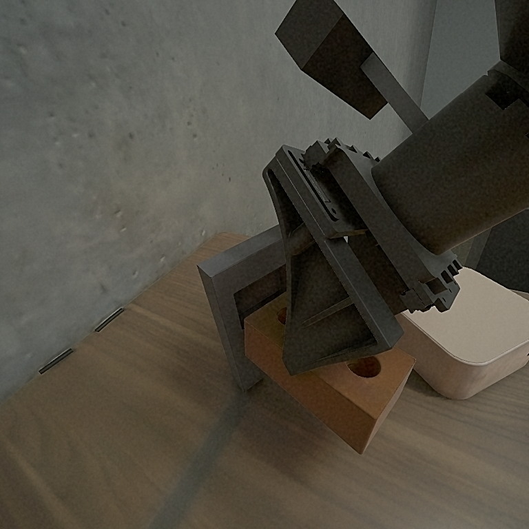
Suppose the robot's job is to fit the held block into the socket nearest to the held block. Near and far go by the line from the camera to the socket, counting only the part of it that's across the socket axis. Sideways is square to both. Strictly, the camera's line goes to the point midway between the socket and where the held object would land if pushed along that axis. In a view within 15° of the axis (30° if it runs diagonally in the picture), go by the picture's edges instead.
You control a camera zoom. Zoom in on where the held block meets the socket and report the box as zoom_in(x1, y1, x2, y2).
zoom_in(180, 160, 480, 460)
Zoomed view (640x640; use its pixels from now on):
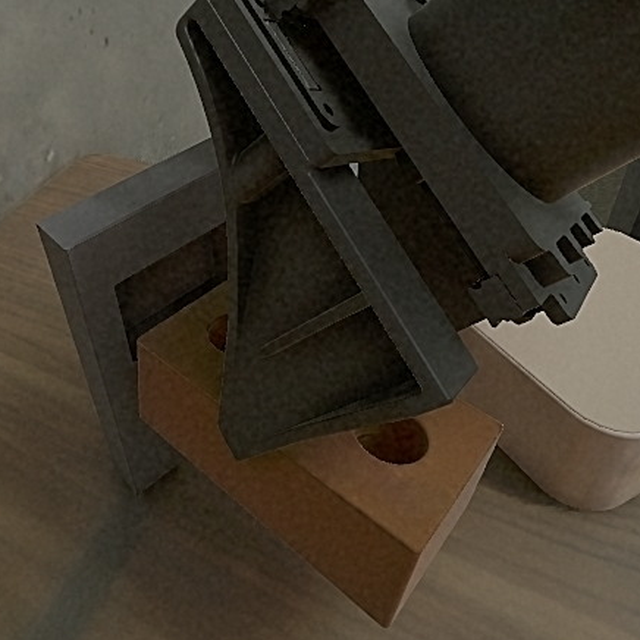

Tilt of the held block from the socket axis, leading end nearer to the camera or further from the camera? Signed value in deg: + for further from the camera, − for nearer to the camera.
-6

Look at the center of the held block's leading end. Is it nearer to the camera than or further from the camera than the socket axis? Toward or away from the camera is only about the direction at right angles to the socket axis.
Further

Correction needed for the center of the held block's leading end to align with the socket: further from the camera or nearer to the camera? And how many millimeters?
10.5 mm nearer

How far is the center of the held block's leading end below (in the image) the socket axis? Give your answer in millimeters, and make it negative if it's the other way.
13.6

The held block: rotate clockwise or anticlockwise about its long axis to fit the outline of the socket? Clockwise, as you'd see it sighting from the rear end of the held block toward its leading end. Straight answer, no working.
Anticlockwise

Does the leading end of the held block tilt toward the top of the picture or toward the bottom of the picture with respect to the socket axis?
Down

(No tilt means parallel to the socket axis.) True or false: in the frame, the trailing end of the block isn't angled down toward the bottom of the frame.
True

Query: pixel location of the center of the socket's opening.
[183, 289]

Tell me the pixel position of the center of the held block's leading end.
[189, 341]

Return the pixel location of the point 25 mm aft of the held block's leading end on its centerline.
[239, 377]

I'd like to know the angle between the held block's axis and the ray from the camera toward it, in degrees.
61

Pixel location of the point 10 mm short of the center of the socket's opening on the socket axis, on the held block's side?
[199, 302]

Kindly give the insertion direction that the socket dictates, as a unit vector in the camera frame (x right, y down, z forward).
[-0.61, -0.41, 0.68]

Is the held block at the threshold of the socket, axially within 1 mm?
No

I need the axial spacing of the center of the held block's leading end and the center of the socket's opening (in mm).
10.0

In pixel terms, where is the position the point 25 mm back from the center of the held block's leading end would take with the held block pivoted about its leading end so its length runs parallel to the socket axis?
[233, 380]

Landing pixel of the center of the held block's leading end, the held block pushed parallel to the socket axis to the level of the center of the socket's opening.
[173, 327]
